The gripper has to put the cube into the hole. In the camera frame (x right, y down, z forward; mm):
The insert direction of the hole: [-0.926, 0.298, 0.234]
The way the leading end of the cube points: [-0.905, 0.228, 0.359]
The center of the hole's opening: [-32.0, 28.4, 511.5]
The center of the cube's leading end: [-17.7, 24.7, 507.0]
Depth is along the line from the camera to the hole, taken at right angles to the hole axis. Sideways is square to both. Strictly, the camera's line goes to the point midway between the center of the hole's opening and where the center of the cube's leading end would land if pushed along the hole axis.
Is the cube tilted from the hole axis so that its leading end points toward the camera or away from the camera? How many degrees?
away, 7 degrees
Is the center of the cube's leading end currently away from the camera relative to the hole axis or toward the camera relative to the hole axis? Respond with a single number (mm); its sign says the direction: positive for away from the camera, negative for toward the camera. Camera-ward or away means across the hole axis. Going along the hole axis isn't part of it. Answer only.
-0.9
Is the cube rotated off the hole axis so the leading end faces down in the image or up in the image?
up
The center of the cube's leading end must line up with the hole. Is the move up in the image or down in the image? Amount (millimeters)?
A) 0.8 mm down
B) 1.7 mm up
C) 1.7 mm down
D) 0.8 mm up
D
